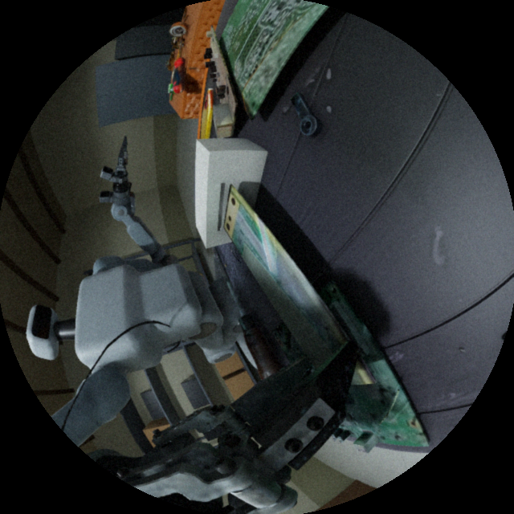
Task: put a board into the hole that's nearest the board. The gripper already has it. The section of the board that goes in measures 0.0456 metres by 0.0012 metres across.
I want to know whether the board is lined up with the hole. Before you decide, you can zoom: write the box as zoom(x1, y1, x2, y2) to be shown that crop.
zoom(110, 120, 420, 430)
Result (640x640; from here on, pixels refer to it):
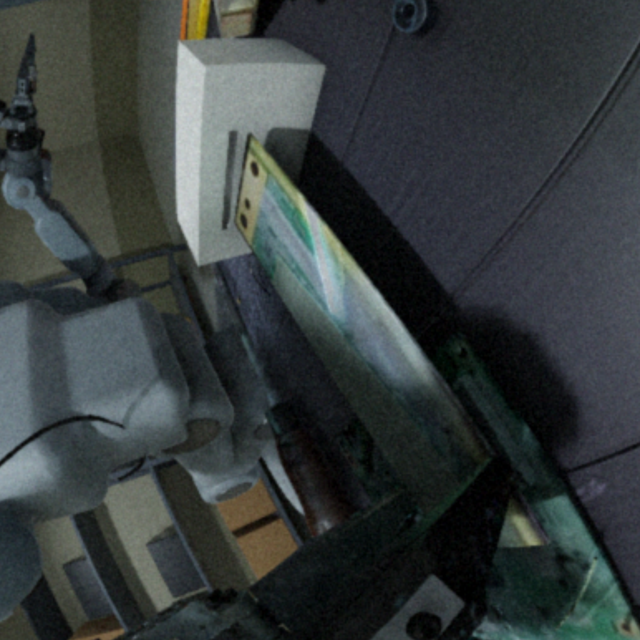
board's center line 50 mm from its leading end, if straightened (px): x=303, y=273
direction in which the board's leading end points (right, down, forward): [-0.52, -0.76, 0.40]
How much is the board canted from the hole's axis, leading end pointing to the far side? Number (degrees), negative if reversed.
-6
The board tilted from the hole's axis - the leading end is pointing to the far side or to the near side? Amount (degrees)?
near side, 6 degrees
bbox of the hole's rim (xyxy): [221, 130, 238, 230]
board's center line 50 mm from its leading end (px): x=308, y=278
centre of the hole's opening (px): x=228, y=184
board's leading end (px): x=240, y=181
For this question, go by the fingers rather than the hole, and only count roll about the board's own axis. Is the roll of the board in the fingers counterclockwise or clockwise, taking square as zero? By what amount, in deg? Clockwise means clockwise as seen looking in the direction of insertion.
counterclockwise, 1 degree
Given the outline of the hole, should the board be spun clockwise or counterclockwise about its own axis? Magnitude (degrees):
clockwise, 1 degree
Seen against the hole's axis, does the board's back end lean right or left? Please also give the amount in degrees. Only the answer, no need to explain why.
right, 1 degree
